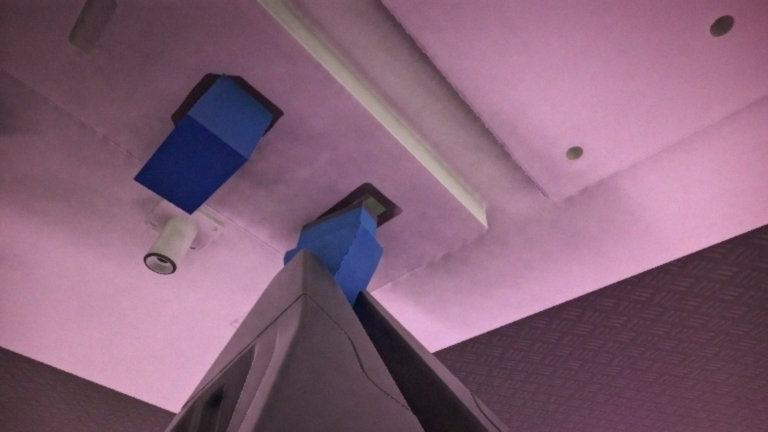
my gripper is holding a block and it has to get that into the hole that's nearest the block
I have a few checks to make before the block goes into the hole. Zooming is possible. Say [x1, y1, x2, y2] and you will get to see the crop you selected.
[270, 180, 410, 320]
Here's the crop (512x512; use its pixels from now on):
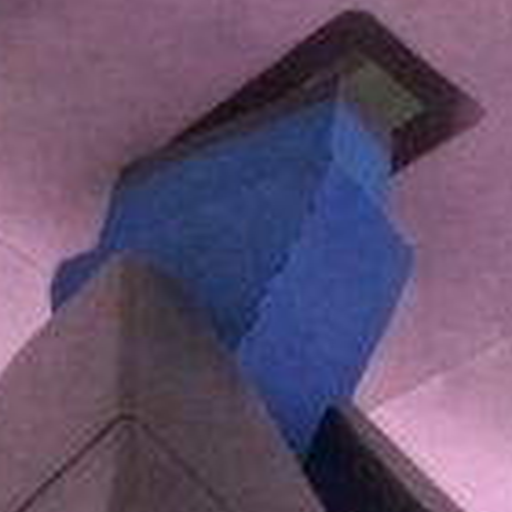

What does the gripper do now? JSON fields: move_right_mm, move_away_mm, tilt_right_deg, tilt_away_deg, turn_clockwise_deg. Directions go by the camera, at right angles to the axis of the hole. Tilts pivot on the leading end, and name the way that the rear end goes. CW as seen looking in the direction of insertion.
{"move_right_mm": 2.6, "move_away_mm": 0.3, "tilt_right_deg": 0, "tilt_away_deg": 0, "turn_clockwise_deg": -12}

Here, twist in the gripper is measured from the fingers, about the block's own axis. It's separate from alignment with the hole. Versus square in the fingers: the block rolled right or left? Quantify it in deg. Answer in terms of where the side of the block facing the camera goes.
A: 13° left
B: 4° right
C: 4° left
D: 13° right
D
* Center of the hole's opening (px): (294, 148)
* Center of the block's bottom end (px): (254, 153)
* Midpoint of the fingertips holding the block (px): (197, 360)
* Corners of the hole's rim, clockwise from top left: (162, 182), (356, 46), (435, 113), (239, 239)
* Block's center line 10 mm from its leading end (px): (231, 262)
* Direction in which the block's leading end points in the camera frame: [0.06, -0.68, 0.73]
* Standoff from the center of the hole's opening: 1 mm
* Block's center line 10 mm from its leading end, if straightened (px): (230, 261)
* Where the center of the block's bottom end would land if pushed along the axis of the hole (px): (257, 138)
